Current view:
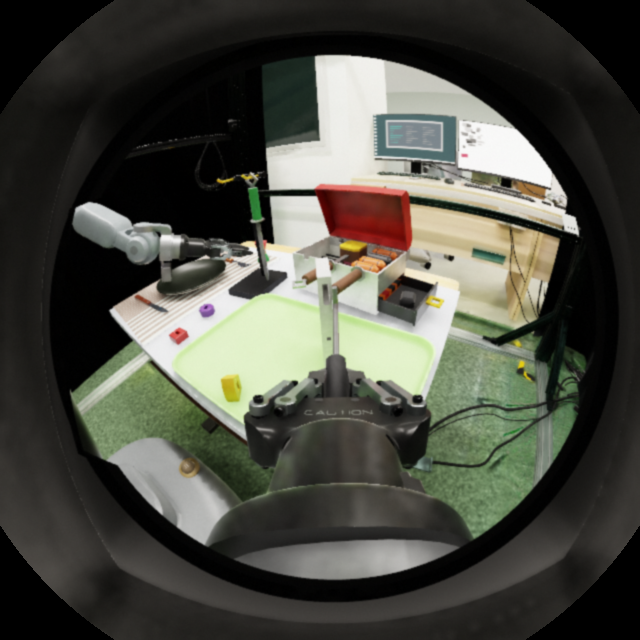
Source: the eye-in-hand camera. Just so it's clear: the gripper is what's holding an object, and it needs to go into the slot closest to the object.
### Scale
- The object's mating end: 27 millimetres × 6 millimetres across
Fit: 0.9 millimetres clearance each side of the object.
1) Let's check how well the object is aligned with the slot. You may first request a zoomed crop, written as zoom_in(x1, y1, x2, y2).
zoom_in(270, 260, 370, 360)
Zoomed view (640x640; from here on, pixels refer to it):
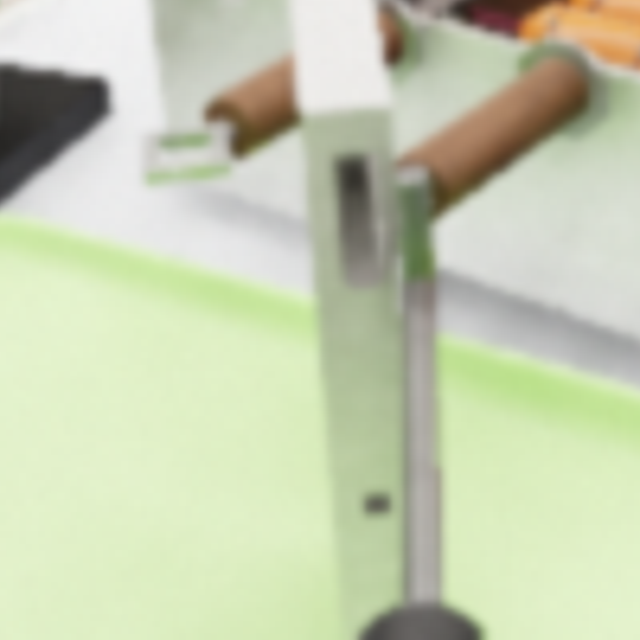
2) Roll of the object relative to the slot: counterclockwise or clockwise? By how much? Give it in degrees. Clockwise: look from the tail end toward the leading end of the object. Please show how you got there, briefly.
Across its leading end, its midline runs from (399, 227) to (432, 225)
Matched to the slot, that would run from (399, 226) to (432, 226)
So it's rolled about 2° counterclockwise
Answer: 2° counterclockwise
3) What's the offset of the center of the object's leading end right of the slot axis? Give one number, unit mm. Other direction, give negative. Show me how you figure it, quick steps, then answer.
Leading end at (416, 226), slot at (359, 223)
Gap along the axis ≈ 3.1 mm
Pushed straight in, it lands at (414, 218)
Its miss has a component of 55.4 px right
Scale that way ≈ 5.45 px/mm
Offset = 55.4 / 5.45 = 10.2 mm
Answer: 10.2
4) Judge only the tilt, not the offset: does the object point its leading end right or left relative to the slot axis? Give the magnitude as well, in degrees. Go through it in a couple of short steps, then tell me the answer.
Leading end at (416, 226)
50 mm back along its center line: (418, 406)
If it were straight, that would be at (445, 387)
The difference has a component of 29.8 px left
At about 6.33 px/mm, that's 29.8 / 6.33 = 4.7 mm
Its tail end leans asin(4.7 / 50) = 5° that way, so its leading end points right
Answer: 5° right
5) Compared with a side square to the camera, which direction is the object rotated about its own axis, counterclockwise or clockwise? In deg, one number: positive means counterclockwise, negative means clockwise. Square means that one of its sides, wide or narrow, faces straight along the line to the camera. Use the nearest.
3
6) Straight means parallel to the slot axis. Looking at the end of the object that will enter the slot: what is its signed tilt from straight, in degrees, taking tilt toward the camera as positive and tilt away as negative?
4°
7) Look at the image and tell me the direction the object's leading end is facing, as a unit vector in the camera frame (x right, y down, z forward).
[0.04, -0.64, 0.77]
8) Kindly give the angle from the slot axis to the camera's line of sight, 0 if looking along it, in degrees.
30
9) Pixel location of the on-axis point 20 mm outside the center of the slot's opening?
(367, 281)
